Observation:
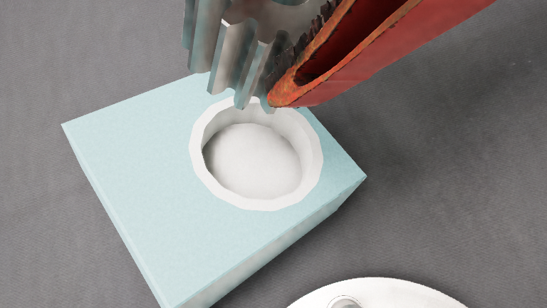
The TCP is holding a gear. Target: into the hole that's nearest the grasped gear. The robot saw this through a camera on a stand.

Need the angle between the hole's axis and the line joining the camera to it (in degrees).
33.5
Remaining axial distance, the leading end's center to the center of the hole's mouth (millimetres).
47 mm
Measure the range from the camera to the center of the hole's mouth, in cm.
14.7 cm
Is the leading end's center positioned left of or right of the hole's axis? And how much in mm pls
9 mm left
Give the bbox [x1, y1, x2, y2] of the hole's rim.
[201, 103, 312, 199]
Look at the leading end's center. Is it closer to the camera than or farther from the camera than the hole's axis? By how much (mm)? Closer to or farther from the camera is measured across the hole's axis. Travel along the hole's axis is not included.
1 mm farther
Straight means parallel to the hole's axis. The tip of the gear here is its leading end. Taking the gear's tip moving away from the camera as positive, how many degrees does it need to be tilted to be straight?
-3.6°
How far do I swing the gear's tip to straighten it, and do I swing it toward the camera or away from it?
3.6°, toward the camera
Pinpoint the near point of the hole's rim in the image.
(245, 197)
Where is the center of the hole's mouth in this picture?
(258, 147)
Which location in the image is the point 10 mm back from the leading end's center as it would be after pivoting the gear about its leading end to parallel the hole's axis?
(262, 25)
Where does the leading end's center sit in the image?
(256, 52)
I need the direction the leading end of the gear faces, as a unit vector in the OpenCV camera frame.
[-0.28, 0.43, 0.86]
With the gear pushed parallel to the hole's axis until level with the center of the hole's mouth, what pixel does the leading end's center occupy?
(236, 139)
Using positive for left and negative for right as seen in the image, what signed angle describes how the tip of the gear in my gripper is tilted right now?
5.0°
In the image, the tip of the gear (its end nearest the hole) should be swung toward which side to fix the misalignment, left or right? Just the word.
right
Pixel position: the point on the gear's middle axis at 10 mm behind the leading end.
(265, 27)
